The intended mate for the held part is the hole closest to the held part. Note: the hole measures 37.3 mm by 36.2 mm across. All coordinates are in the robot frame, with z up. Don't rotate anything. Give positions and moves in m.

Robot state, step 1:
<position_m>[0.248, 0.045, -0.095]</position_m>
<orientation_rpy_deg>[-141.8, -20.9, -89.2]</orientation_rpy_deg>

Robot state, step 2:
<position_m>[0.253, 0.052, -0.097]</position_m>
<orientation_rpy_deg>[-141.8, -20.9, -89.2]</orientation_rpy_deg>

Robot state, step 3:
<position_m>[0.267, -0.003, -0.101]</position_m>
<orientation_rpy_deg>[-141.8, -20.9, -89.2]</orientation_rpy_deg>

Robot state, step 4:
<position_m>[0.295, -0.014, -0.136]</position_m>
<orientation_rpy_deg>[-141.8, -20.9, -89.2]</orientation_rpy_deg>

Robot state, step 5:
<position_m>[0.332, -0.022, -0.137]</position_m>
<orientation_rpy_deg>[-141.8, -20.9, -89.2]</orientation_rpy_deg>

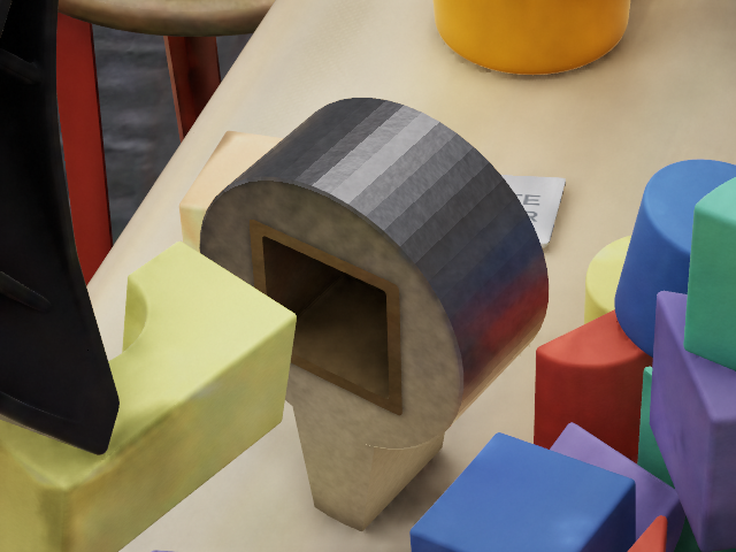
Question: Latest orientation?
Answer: [-141.8, -20.9, -89.2]
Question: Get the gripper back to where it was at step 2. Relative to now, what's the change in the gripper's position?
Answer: [-0.079, 0.074, 0.040]
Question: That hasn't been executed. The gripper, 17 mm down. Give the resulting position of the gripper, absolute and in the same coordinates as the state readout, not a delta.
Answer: [0.332, -0.022, -0.154]
